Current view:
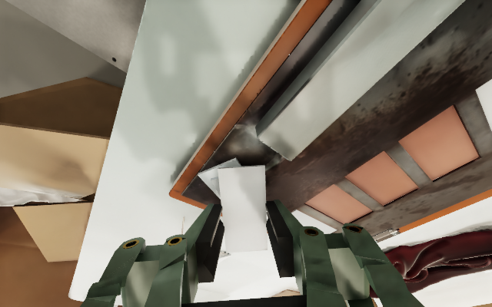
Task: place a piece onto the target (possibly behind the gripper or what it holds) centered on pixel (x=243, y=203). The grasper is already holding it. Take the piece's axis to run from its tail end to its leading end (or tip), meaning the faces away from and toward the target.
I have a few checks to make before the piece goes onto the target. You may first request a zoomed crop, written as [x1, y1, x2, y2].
[160, 117, 350, 307]
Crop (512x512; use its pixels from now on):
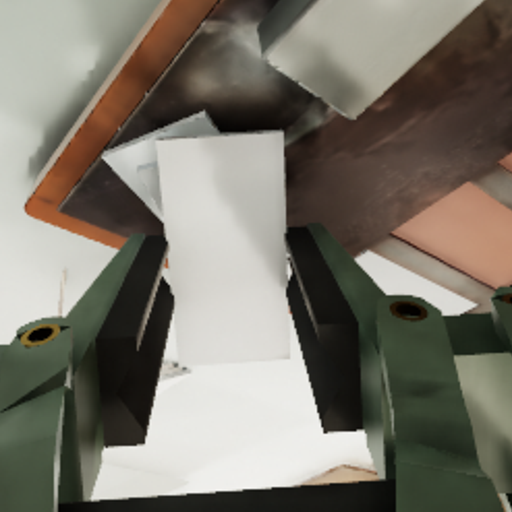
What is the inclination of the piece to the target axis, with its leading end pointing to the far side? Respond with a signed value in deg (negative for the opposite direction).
23
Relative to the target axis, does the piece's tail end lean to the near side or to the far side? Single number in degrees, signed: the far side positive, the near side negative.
-23
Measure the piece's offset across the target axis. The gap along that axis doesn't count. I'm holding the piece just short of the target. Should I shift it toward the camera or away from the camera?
I should shift it away from the camera.
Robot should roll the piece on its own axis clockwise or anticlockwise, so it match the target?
anticlockwise
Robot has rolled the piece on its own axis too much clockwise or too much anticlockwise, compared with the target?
clockwise
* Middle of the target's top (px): (225, 233)
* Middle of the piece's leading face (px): (227, 252)
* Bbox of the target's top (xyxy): [135, 145, 295, 297]
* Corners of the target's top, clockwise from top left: (135, 170), (251, 145), (295, 282), (207, 297)
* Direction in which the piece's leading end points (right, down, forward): [-0.03, -0.22, 0.97]
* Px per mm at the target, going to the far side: 1.8
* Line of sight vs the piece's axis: 33 degrees
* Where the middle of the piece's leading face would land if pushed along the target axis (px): (226, 210)
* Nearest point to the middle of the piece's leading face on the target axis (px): (227, 276)
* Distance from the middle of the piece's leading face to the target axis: 12.4 mm
